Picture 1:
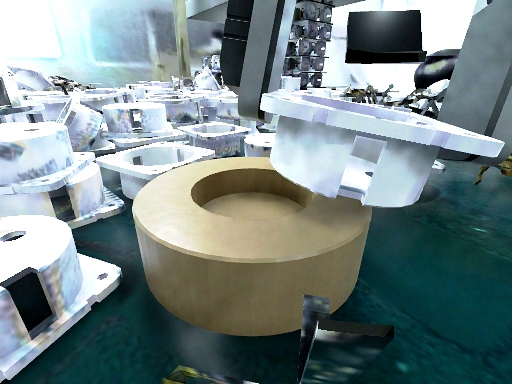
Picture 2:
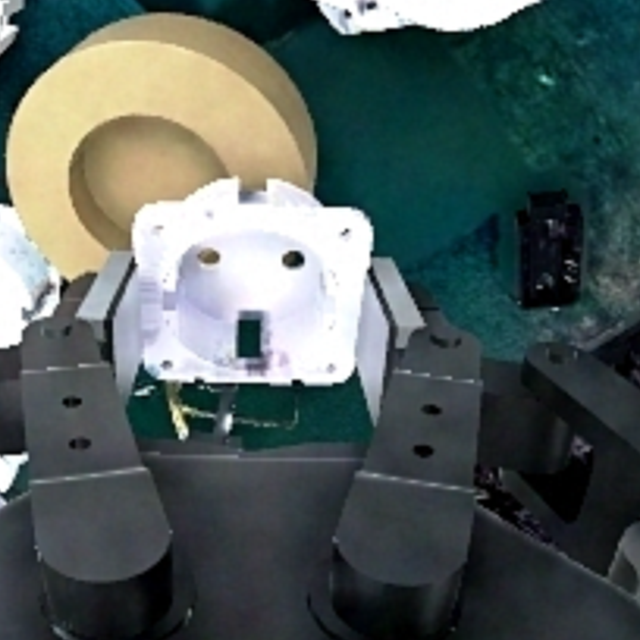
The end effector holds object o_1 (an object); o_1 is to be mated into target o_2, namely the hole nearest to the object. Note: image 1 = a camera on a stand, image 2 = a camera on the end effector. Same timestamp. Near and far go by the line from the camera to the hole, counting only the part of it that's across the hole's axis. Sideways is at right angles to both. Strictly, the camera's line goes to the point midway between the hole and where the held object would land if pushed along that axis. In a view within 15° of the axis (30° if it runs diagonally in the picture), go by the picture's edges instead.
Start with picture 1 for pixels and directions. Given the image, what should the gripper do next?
Swing the object's back end 9 degrees left, pivoting on its leading end. Shift the object 26.7 mm left and 8.0 mm away from the camera. Then slide it straight in.
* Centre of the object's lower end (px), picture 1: (339, 173)
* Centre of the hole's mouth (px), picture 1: (253, 188)
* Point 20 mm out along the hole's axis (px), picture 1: (253, 130)
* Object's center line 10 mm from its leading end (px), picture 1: (350, 139)
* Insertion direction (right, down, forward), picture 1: [-0.02, 0.91, 0.41]
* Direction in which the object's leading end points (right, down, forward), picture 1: [-0.16, 0.89, 0.42]
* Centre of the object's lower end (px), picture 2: (251, 255)
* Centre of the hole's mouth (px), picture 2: (148, 195)
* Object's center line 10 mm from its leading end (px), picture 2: (250, 281)
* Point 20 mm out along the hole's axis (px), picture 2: (124, 239)
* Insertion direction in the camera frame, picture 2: [0.11, -0.50, 0.86]
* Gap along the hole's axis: 10.4 mm
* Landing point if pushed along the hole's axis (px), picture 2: (258, 232)
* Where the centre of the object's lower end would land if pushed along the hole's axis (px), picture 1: (334, 205)
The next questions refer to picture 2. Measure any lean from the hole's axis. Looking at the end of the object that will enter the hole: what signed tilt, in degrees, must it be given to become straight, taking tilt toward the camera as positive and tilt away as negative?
4°
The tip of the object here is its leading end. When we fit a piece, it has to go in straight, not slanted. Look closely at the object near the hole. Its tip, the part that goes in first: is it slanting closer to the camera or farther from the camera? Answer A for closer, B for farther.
B
